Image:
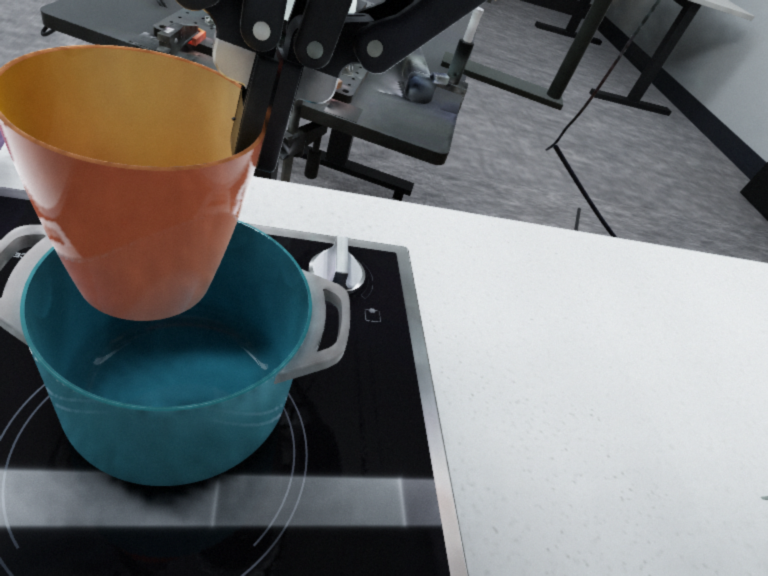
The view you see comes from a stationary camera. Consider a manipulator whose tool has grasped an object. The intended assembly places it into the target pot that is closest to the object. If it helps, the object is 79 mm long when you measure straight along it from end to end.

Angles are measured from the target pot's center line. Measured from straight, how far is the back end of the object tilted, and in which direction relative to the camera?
2°, away from the camera
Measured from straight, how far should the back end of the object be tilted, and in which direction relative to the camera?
2°, toward the camera
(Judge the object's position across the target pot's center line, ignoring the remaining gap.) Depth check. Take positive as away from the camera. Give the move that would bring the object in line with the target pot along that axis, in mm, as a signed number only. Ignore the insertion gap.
-5.0
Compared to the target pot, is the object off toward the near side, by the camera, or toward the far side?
Toward the far side, 5.0 mm.
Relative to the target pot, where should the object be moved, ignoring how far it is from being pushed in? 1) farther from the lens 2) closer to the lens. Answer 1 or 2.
2
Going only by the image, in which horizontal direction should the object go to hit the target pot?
Rightward
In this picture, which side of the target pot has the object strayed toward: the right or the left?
It has strayed toward the left.
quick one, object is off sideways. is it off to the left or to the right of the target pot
to the left
